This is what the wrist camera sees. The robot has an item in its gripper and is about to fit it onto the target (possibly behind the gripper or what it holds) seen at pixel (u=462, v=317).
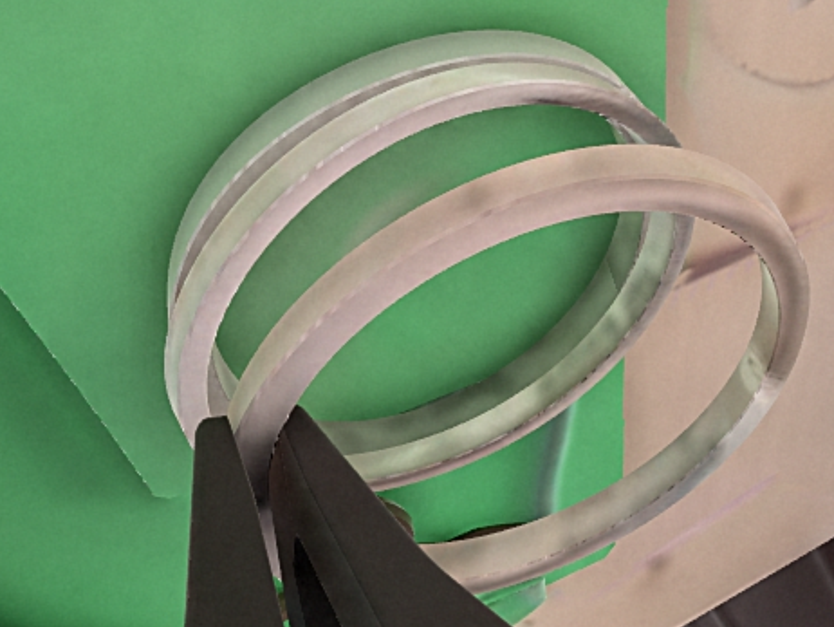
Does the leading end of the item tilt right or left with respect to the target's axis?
Right

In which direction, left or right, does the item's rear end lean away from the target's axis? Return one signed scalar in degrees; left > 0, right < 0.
5

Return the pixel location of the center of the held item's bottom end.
(533, 387)

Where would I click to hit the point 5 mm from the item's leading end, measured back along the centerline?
(547, 415)

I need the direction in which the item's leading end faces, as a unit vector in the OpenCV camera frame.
[-0.37, -0.60, 0.70]

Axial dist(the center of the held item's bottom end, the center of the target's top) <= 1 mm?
No

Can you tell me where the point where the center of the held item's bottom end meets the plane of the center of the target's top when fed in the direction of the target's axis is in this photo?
(481, 306)

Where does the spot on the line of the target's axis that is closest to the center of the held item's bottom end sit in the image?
(512, 399)
